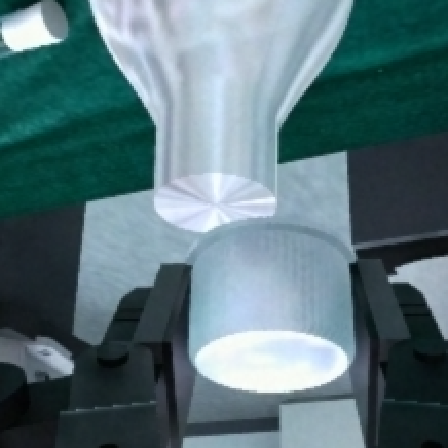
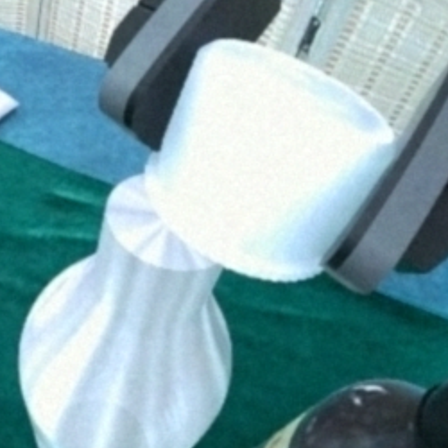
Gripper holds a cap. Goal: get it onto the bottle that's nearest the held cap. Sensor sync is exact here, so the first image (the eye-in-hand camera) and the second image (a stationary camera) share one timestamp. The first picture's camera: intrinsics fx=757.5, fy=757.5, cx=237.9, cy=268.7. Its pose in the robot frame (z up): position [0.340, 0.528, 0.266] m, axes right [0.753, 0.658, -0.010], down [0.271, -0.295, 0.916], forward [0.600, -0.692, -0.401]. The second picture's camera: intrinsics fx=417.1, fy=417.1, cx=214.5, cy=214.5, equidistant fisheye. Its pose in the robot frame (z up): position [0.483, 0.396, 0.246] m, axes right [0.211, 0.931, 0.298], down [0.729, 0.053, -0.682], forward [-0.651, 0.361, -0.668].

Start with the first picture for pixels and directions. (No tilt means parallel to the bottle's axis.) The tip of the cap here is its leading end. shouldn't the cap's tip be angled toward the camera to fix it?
yes
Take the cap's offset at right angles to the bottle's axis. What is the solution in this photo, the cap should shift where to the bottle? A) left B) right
A
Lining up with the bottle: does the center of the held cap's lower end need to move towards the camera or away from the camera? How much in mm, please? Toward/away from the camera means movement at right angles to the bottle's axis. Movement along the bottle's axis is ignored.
0 mm
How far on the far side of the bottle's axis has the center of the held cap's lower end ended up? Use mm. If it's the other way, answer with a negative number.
0
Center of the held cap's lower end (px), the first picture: x=270, y=264
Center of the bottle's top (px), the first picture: x=215, y=206
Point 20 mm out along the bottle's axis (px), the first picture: x=213, y=294
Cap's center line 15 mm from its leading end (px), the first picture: x=271, y=330
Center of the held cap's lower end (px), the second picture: x=245, y=200
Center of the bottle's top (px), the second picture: x=172, y=216
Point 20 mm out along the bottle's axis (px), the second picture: x=201, y=133
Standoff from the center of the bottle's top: 13 mm
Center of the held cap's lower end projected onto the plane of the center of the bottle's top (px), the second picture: x=220, y=251
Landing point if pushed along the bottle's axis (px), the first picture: x=270, y=205
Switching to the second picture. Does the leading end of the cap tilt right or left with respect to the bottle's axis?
Left
